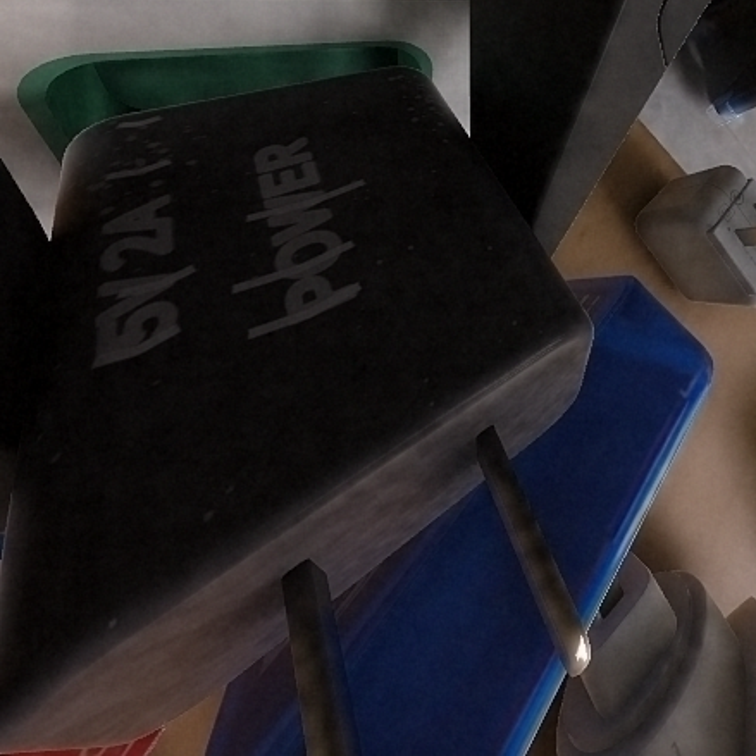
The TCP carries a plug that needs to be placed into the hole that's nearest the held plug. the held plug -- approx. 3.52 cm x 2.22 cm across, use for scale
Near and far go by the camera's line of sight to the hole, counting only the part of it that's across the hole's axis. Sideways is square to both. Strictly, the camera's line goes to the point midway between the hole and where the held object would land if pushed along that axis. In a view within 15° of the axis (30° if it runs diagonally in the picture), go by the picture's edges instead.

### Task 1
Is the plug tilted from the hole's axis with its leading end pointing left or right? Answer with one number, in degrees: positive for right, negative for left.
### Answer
-4.0

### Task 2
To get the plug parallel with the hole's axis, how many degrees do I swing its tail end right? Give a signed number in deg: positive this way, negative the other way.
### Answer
-4.0

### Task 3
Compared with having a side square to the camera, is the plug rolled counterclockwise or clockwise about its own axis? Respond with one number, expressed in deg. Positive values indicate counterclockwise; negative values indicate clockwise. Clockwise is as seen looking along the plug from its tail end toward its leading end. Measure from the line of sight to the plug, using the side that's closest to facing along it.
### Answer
1.2

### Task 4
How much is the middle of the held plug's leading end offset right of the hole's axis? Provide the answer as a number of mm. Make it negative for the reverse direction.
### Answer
1.6

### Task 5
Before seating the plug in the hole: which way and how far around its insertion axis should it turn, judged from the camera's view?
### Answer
clockwise 4.9°

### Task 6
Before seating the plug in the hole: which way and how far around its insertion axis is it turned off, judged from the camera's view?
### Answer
counterclockwise 4.9°

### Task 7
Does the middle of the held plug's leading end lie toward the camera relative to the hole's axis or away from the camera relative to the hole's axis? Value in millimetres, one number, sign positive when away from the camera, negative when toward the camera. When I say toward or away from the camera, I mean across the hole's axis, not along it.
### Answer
-1.0

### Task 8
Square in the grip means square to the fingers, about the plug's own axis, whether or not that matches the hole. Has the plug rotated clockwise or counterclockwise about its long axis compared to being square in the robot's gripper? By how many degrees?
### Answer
counterclockwise, 5.0°

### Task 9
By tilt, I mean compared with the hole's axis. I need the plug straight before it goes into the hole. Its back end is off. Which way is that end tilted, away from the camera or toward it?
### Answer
Toward the camera.
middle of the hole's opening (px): [277, 117]
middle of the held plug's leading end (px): [297, 148]
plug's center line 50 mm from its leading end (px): [424, 564]
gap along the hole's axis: 7.2 mm
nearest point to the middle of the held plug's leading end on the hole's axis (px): [282, 155]
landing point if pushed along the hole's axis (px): [291, 111]
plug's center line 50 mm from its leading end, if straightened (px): [370, 622]
